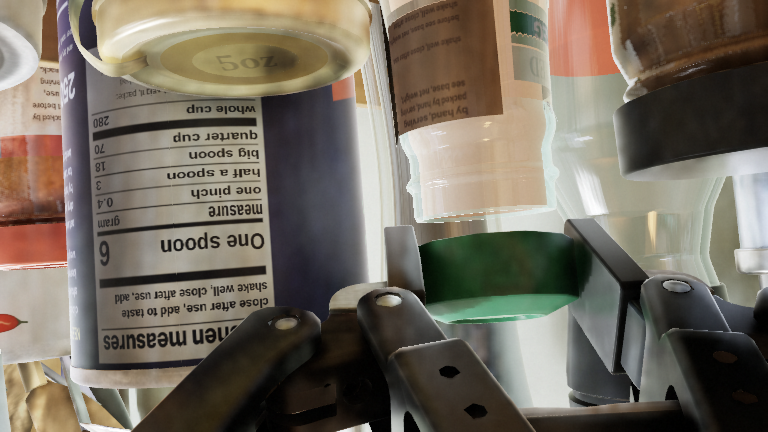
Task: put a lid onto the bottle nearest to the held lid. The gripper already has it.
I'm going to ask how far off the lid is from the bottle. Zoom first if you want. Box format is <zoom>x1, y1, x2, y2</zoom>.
<zoom>350, 142, 640, 432</zoom>
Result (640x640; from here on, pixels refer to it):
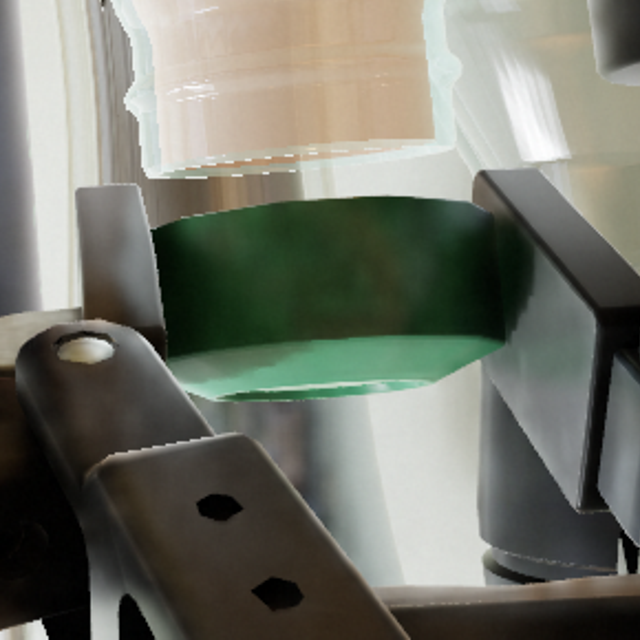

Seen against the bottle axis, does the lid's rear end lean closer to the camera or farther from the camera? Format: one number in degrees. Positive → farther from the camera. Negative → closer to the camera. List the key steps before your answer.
If it were straight, the lid would be seen about 90° from end-on
It's seen about 80° from end-on
Its rear end leans 90 - 80 = 10° closer to the camera, so its leading end points farther from the camera
Final answer: -10
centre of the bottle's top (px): (297, 164)
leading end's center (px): (305, 234)
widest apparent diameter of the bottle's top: 314 px
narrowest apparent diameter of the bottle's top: 17 px
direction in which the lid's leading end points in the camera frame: [-0.06, -0.97, 0.23]
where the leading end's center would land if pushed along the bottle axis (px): (298, 164)
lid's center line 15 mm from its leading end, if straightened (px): (317, 368)
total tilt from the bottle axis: 10 degrees
